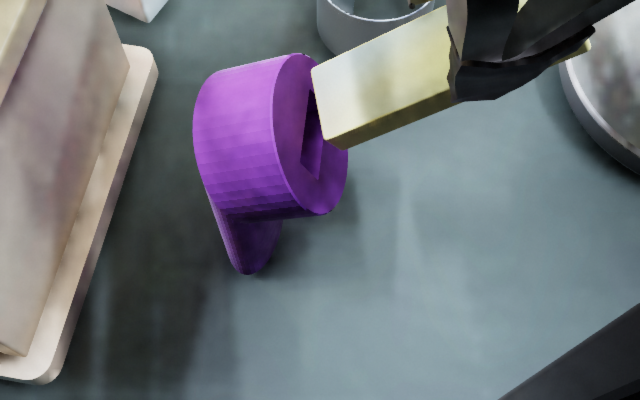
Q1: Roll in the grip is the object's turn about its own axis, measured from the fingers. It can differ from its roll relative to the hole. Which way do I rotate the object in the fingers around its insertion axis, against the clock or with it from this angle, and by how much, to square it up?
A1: With the clock, 5°
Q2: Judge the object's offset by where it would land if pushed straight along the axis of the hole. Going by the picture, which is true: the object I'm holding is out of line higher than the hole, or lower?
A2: higher
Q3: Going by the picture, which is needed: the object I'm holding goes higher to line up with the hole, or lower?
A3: lower
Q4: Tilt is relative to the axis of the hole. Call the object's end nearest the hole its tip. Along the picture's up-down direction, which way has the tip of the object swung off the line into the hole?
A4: Downward
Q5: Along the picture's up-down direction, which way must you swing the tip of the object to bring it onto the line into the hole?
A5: Upward
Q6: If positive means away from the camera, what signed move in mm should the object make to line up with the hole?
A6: +3.8 mm
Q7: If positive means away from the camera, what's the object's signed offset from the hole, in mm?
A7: -3.8 mm
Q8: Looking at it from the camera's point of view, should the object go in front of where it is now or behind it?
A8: behind
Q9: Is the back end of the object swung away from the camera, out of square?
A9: Yes
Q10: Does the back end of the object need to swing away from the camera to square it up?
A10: No
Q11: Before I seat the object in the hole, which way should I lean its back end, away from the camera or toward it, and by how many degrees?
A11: Toward the camera, by 3 degrees.
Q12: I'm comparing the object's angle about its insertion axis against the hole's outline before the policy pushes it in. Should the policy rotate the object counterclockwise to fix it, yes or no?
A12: No.
